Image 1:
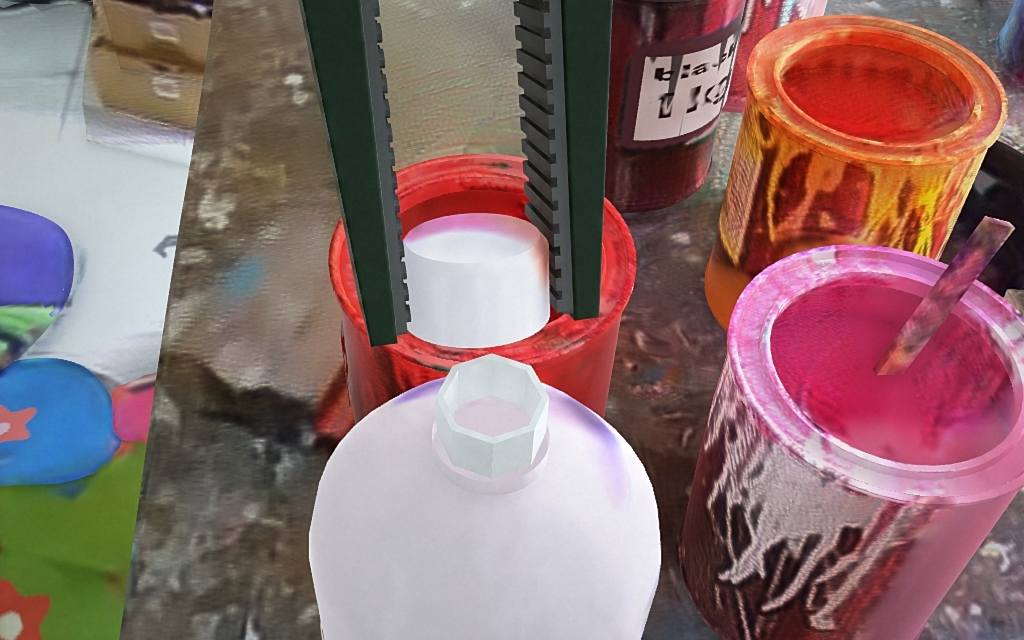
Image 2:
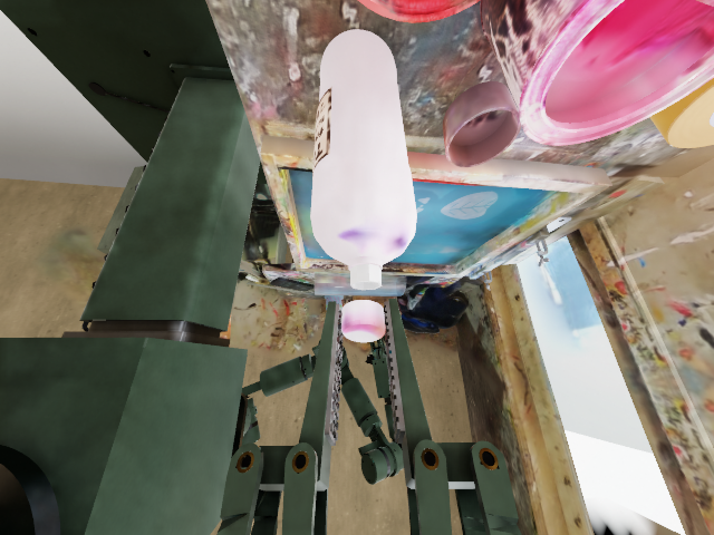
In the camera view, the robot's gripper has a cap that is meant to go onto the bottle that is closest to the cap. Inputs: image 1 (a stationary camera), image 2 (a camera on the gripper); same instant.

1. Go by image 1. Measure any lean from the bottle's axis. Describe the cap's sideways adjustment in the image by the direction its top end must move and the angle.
Right, 4°
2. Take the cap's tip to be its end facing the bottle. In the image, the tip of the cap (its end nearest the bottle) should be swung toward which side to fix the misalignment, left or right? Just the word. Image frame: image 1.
left
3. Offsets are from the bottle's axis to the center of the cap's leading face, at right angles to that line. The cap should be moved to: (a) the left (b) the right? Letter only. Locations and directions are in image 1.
b
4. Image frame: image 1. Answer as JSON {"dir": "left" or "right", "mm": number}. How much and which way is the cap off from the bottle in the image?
{"dir": "left", "mm": 3.5}
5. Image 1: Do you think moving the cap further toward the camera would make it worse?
No
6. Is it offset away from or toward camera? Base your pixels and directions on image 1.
Away
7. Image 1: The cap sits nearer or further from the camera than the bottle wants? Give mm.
Further, 4.7 mm.
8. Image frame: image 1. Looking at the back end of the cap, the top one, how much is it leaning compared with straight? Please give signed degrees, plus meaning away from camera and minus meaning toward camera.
+21°
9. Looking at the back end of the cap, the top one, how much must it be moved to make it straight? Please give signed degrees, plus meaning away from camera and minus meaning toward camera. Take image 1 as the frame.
-21°
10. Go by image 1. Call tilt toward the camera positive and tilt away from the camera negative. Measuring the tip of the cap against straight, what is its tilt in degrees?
+21°
